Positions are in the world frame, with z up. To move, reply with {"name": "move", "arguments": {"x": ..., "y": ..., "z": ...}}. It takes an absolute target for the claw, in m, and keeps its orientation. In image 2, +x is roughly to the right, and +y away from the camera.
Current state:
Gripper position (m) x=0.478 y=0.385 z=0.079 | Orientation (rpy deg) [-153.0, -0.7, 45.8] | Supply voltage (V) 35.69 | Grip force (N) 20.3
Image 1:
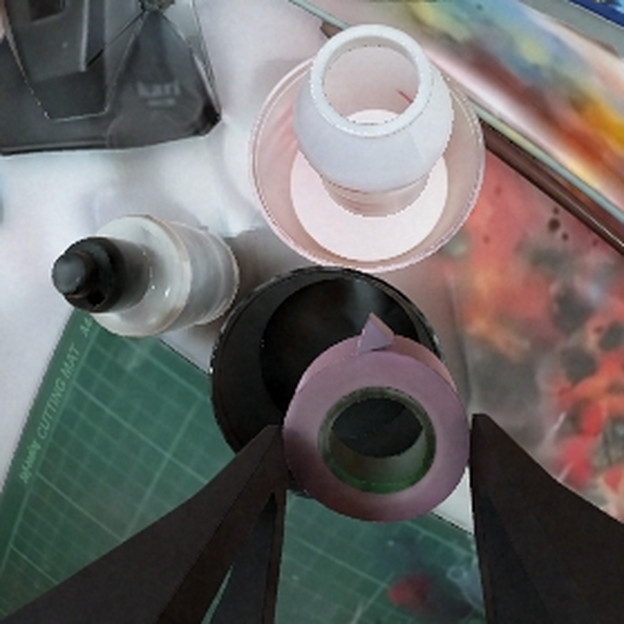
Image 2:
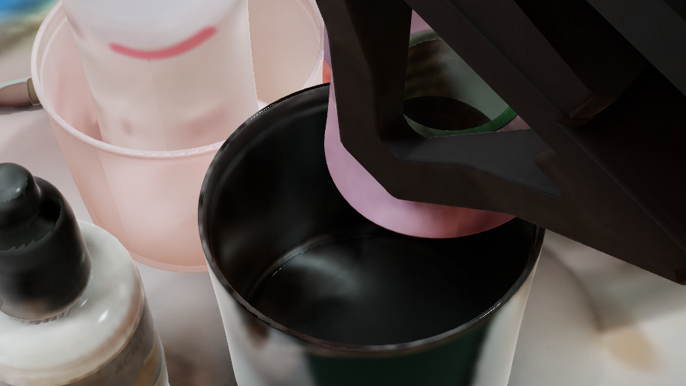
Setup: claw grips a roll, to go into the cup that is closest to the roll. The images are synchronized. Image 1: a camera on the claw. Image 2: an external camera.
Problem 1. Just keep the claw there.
{"name": "move", "arguments": {"x": 0.478, "y": 0.385, "z": 0.079}}
